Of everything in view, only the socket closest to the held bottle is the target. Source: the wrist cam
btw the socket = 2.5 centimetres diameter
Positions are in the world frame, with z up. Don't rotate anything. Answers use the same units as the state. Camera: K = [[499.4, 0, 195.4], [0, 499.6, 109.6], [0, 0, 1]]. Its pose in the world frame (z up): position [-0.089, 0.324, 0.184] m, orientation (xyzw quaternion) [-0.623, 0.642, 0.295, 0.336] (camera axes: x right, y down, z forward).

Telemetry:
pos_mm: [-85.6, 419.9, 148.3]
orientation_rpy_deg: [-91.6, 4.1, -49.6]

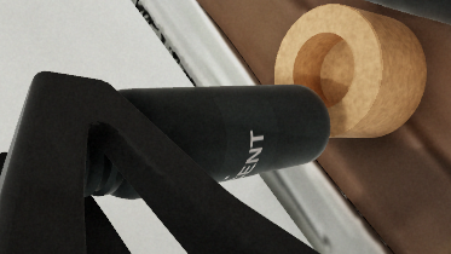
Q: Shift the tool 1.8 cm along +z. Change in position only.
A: [0.0, 0.0, 18.0]

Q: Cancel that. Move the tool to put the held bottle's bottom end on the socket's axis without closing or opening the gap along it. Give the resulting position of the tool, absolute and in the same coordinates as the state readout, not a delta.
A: [-67.6, 425.2, 148.3]
